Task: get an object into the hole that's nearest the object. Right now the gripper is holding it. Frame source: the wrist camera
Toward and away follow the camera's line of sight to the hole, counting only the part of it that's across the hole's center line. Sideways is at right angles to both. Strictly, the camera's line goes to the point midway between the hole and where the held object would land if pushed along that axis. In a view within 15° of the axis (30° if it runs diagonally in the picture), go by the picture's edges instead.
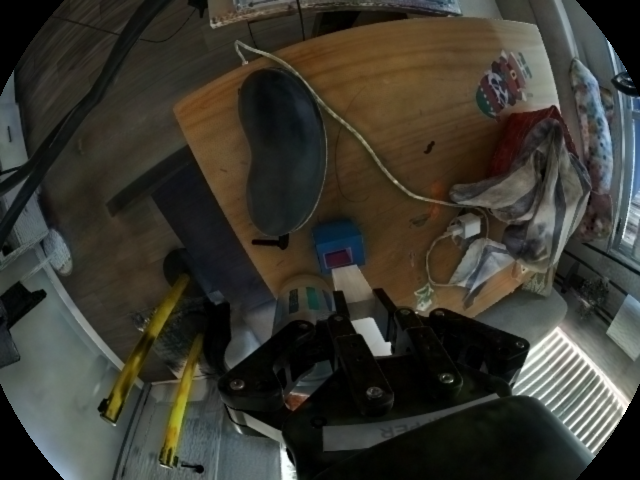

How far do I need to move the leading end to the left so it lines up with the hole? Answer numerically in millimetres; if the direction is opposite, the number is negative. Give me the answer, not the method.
+0.2

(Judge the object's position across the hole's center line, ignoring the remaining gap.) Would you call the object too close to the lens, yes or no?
No

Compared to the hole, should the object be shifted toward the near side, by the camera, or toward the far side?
Toward the near side, 7.9 mm.

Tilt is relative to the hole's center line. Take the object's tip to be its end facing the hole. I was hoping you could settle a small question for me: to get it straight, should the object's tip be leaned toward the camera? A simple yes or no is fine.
Yes

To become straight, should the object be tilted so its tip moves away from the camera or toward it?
It should be tilted so its tip moves toward the camera.

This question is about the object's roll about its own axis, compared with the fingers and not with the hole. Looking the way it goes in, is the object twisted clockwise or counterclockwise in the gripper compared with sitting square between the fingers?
It's twisted counterclockwise in the gripper.

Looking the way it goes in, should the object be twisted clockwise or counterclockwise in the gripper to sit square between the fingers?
It should be twisted clockwise in the gripper.
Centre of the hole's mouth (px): (338, 258)
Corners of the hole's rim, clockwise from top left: (324, 254), (349, 248), (351, 262), (327, 267)
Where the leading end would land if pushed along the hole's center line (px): (340, 264)
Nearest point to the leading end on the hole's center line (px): (342, 267)
